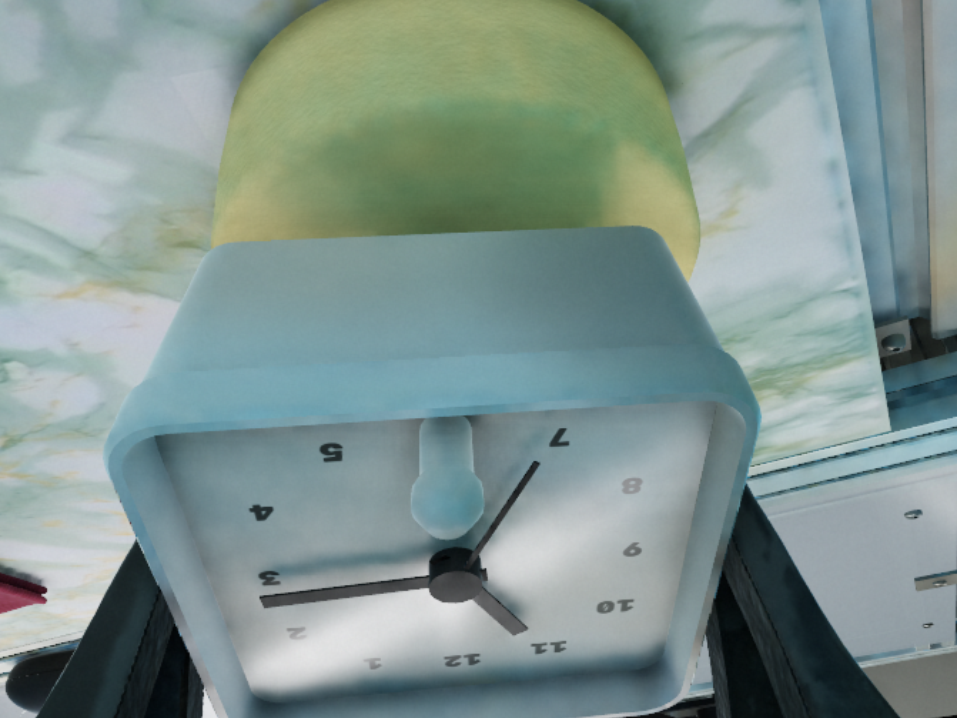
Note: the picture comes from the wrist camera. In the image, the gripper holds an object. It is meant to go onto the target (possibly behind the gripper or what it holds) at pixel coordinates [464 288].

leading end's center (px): (449, 403)
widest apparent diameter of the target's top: 485 px
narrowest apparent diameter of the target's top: 291 px
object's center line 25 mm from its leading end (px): (453, 508)
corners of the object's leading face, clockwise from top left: (191, 239), (671, 219), (630, 518), (277, 545)
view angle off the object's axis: 43°
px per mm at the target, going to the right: 4.7
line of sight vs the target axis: 54°
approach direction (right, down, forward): [-0.10, -0.83, 0.54]
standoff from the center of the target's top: 29.1 mm
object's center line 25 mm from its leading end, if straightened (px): (455, 532)
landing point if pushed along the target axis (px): (443, 279)
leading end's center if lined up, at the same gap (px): (471, 410)

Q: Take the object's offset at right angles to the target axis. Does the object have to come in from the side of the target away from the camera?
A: No

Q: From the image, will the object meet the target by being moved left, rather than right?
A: No

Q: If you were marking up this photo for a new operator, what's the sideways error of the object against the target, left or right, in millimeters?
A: Left, 4.2 mm

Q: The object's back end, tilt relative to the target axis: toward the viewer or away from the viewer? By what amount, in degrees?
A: 19° toward

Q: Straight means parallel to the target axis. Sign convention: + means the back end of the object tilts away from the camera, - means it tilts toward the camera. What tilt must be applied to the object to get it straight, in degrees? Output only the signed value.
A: +19
